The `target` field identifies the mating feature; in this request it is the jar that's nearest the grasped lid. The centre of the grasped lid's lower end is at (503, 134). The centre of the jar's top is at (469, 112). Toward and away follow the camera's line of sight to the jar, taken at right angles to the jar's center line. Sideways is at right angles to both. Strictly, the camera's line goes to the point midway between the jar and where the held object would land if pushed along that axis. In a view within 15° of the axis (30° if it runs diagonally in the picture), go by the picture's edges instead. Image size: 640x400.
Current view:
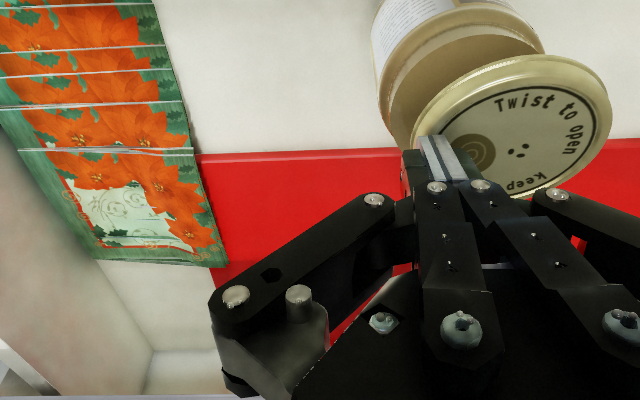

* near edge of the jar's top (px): (437, 47)
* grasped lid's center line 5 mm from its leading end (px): (506, 143)
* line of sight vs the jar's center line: 35 deg
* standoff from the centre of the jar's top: 15 mm
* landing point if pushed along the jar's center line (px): (492, 114)
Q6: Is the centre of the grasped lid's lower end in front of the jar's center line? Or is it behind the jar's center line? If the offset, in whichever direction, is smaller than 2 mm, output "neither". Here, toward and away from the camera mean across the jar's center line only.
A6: behind
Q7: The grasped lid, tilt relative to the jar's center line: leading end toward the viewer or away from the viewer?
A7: toward
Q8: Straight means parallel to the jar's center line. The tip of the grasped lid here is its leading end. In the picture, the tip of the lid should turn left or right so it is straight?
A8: left
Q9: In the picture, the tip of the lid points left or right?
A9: right
